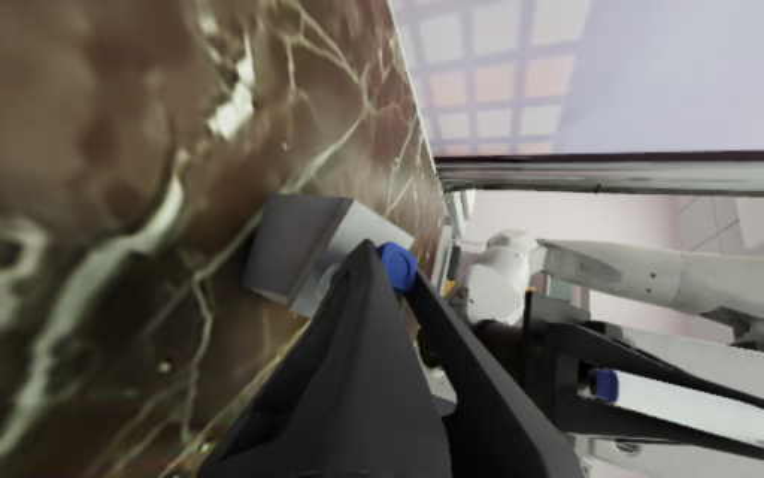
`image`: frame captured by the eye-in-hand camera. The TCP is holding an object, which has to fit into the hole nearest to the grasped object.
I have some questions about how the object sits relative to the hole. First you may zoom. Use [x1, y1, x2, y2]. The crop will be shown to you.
[260, 230, 450, 420]
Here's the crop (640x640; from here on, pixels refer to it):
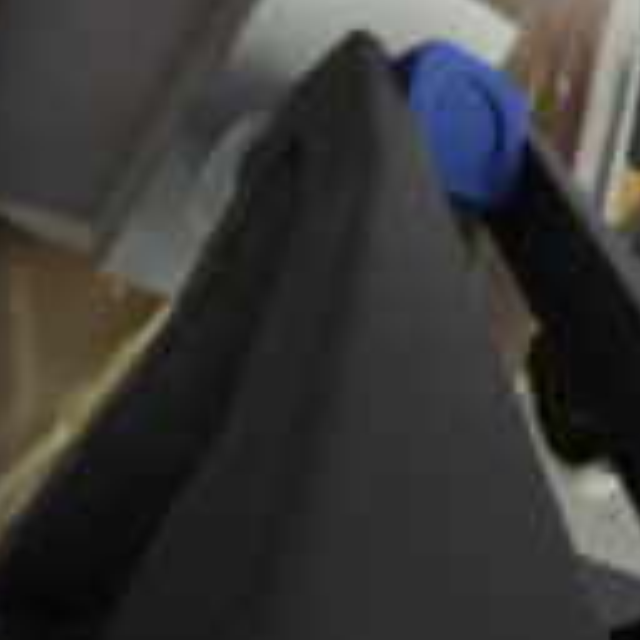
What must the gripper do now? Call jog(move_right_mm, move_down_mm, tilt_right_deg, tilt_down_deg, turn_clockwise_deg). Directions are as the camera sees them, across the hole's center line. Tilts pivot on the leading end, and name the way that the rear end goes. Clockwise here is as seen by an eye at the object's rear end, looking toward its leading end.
jog(-0.3, 2.9, -18, 26, 0)
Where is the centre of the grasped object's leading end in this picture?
[287, 186]
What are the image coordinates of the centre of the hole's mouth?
[274, 189]
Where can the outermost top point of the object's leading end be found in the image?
[272, 130]
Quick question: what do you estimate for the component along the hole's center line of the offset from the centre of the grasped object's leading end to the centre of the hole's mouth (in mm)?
7.2
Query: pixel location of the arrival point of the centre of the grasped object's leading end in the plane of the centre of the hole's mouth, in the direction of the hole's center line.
[275, 170]
